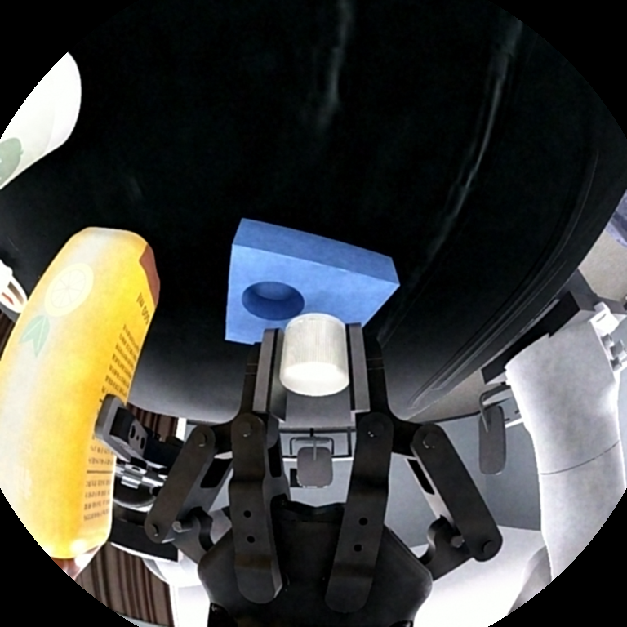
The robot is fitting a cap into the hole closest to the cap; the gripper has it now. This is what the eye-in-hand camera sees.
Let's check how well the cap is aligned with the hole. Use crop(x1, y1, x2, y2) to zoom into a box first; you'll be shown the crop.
crop(170, 210, 430, 470)
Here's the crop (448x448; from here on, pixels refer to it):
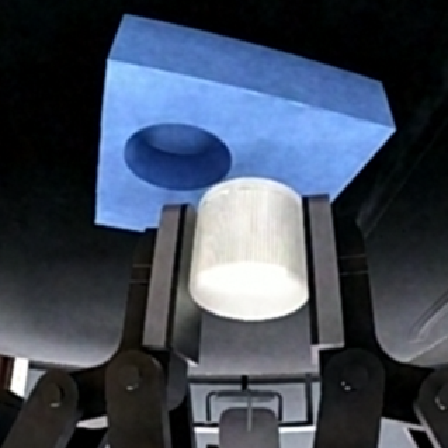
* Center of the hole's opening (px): (177, 160)
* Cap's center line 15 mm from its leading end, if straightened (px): (252, 264)
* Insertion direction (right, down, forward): [0.00, -0.82, 0.58]
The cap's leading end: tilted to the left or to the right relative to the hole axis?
Right
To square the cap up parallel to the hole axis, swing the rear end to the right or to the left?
Right
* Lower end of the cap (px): (252, 213)
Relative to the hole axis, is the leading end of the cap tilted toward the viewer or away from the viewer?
Away
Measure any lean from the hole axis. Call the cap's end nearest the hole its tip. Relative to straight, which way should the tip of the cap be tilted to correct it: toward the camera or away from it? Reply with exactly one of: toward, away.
toward
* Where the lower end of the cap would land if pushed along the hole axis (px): (251, 163)
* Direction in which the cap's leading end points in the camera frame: [0.03, -0.73, 0.68]
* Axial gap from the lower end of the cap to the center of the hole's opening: 17 mm
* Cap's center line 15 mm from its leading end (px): (250, 260)
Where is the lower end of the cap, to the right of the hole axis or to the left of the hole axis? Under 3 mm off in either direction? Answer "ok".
Right
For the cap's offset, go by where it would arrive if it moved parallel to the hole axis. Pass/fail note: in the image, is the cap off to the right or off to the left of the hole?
Off to the right
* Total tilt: 8°
